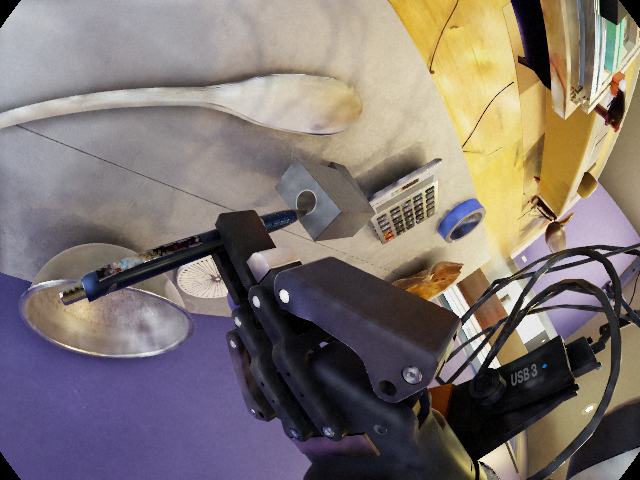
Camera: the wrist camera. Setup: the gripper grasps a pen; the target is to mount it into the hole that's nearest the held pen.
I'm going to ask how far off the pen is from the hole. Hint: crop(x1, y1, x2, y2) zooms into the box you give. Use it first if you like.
crop(250, 160, 360, 270)
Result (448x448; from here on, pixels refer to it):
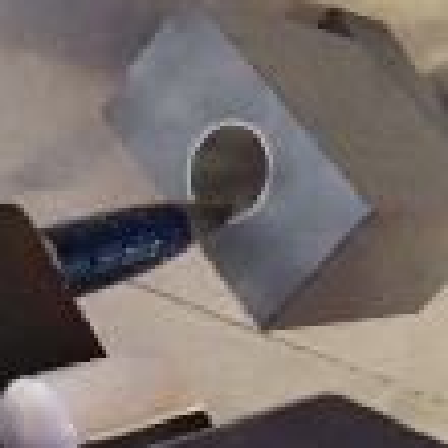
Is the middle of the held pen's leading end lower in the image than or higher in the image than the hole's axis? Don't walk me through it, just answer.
lower
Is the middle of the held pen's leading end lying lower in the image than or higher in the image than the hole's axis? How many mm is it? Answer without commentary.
lower, 6.5 mm
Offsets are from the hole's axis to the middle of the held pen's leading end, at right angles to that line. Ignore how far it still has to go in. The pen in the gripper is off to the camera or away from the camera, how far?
To the camera, 6.3 mm.
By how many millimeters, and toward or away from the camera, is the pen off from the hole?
6.3 mm toward the camera.
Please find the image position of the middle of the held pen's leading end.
(226, 210)
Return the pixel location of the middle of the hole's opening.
(227, 171)
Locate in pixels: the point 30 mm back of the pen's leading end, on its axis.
(96, 252)
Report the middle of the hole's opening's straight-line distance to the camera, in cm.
18.4 cm
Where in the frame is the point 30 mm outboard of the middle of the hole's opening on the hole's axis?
(107, 162)
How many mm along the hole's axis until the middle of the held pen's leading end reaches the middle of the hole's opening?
8.1 mm
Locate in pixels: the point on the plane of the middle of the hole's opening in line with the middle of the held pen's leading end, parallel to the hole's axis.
(255, 211)
